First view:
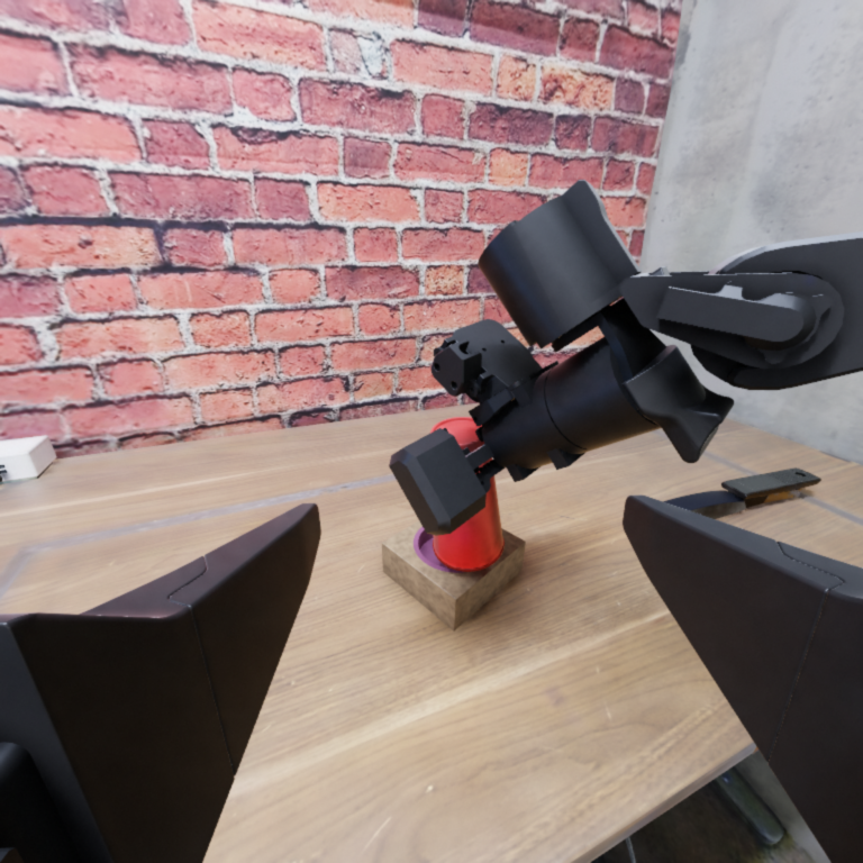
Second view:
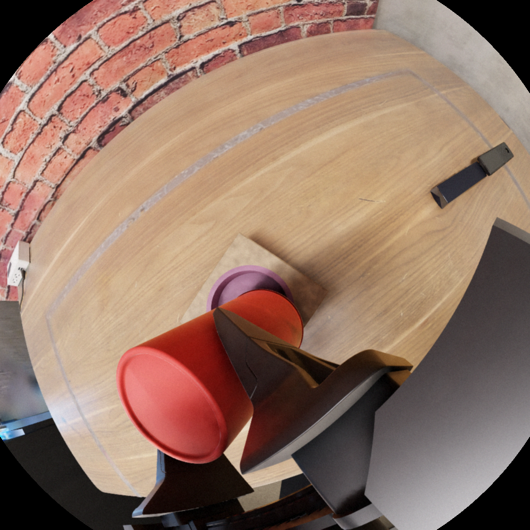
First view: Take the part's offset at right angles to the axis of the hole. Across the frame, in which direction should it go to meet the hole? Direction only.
left
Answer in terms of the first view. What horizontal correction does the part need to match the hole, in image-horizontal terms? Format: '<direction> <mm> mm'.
left 15.1 mm
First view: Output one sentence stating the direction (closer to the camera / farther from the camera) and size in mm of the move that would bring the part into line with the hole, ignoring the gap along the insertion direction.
Move it 17.7 mm farther from the camera.
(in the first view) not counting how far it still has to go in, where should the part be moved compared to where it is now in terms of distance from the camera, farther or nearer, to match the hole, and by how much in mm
farther, 17.7 mm
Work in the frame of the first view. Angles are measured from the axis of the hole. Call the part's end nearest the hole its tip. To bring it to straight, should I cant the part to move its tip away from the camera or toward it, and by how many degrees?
Tip toward the camera, 6°
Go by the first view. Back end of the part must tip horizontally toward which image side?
Right
